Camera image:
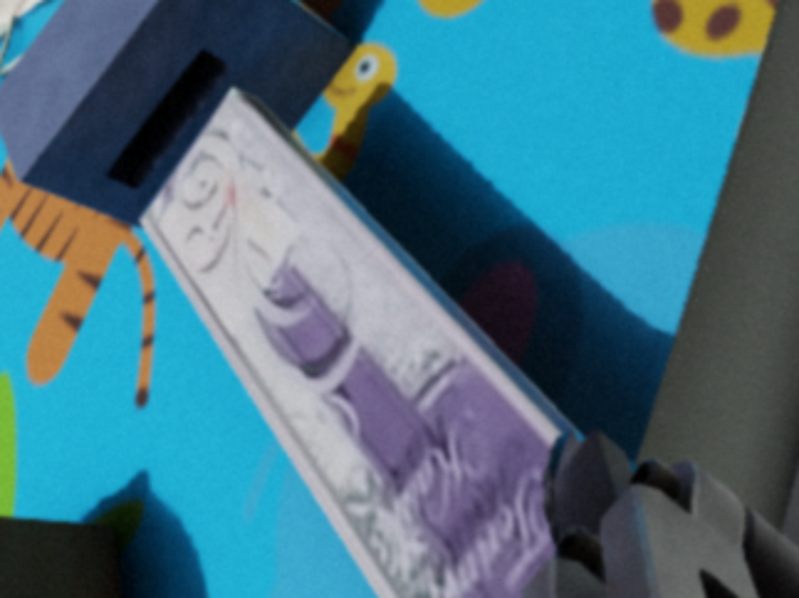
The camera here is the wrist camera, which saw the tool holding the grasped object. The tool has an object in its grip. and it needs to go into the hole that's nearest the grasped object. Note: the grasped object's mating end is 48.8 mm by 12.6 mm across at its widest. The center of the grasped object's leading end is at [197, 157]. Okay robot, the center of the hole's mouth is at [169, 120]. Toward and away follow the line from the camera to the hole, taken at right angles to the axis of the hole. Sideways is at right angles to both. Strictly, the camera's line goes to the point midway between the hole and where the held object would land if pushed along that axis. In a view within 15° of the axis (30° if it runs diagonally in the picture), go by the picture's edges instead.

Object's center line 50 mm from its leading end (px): [288, 273]
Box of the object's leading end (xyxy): [136, 85, 257, 226]
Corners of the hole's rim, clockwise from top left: [201, 48], [232, 67], [138, 190], [103, 175]
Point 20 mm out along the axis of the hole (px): [192, 154]
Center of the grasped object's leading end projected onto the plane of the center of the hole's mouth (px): [170, 119]
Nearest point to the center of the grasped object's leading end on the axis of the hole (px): [196, 159]
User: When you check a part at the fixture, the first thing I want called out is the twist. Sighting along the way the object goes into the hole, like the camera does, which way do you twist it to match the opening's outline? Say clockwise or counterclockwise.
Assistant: clockwise
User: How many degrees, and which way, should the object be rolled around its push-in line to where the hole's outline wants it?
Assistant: 3° clockwise.
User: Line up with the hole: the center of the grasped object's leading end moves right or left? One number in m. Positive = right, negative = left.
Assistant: -0.001
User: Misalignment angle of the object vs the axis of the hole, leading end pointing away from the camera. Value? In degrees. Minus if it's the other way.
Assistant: -6
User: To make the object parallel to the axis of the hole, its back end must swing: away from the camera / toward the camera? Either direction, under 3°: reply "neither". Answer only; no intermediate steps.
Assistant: Toward
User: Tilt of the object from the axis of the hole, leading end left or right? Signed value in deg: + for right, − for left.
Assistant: -2
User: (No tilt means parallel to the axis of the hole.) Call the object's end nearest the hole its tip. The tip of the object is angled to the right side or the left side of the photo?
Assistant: It is angled to the left side.
